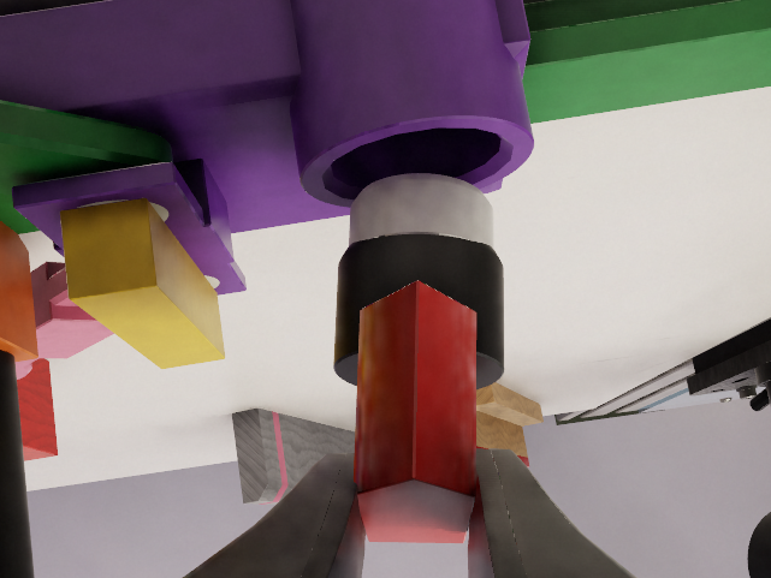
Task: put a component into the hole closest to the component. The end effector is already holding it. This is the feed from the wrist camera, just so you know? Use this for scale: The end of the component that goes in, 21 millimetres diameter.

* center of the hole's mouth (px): [418, 167]
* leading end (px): [422, 201]
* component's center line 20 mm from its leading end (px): [419, 329]
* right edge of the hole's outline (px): [510, 151]
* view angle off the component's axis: 64°
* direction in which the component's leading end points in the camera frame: [0.01, -0.94, 0.33]
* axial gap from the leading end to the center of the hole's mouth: 3.6 mm
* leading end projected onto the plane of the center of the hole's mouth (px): [418, 178]
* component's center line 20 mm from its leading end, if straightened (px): [445, 332]
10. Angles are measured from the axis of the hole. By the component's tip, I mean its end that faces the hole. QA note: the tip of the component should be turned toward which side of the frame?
Left
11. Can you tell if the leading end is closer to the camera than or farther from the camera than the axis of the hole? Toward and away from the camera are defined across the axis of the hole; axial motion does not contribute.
farther
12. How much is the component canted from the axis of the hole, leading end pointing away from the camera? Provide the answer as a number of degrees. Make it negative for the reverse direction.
+8
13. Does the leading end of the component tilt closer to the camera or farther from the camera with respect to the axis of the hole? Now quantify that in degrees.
8° farther
